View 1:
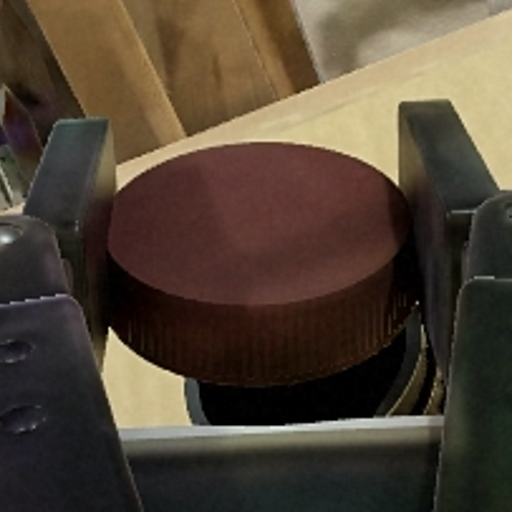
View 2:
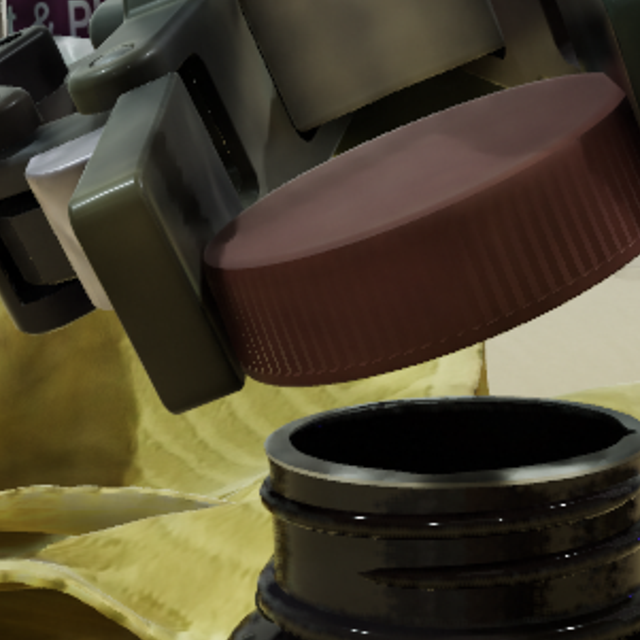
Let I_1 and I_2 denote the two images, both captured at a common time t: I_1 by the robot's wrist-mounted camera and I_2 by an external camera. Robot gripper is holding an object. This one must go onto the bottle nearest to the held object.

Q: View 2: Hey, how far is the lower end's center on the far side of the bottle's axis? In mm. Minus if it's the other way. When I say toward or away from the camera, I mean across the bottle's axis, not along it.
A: 0
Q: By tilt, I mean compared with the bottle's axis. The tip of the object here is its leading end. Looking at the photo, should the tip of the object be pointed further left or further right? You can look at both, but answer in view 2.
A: It should be pointed further left.
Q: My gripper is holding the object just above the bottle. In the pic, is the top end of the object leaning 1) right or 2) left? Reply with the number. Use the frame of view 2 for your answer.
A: 2
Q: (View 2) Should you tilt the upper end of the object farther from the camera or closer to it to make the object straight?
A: farther
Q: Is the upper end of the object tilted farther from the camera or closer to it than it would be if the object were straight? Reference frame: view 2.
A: closer
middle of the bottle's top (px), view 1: (299, 352)
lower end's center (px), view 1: (259, 283)
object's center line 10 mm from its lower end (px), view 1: (256, 217)
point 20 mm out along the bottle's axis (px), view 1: (245, 253)
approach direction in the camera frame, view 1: [0.38, 0.78, 0.50]
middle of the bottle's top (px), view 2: (455, 431)
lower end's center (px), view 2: (452, 273)
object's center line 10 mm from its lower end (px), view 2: (411, 172)
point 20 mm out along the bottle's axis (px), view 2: (446, 212)
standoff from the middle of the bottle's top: 14 mm
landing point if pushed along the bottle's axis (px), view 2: (458, 431)
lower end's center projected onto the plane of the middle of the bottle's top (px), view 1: (296, 354)
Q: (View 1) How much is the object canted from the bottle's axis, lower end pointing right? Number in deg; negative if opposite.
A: -21.4
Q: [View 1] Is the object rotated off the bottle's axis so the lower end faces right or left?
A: left
